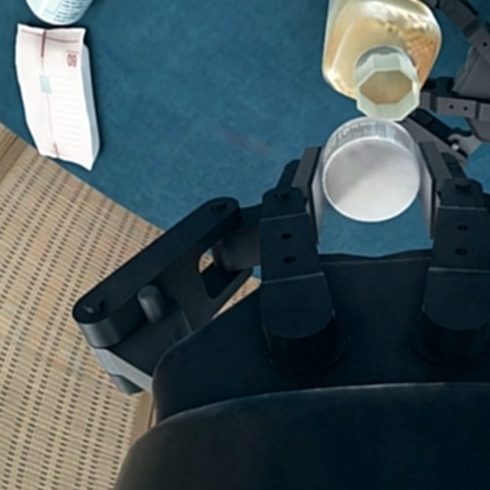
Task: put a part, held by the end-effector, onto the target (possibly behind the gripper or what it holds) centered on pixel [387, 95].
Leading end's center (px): (370, 159)
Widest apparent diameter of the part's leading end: 93 px
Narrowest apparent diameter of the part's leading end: 82 px
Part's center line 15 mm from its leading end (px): (371, 179)

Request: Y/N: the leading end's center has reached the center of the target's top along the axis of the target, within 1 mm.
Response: No
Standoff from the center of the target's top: 38 mm
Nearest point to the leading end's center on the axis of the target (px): (395, 148)
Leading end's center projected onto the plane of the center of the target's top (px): (367, 105)
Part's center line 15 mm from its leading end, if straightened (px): (372, 186)

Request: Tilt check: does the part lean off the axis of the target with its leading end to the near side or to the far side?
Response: Far side

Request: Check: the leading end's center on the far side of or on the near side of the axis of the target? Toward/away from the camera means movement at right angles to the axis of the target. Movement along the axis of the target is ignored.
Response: Far side

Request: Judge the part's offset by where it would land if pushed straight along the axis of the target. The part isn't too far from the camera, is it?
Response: Yes, it is.
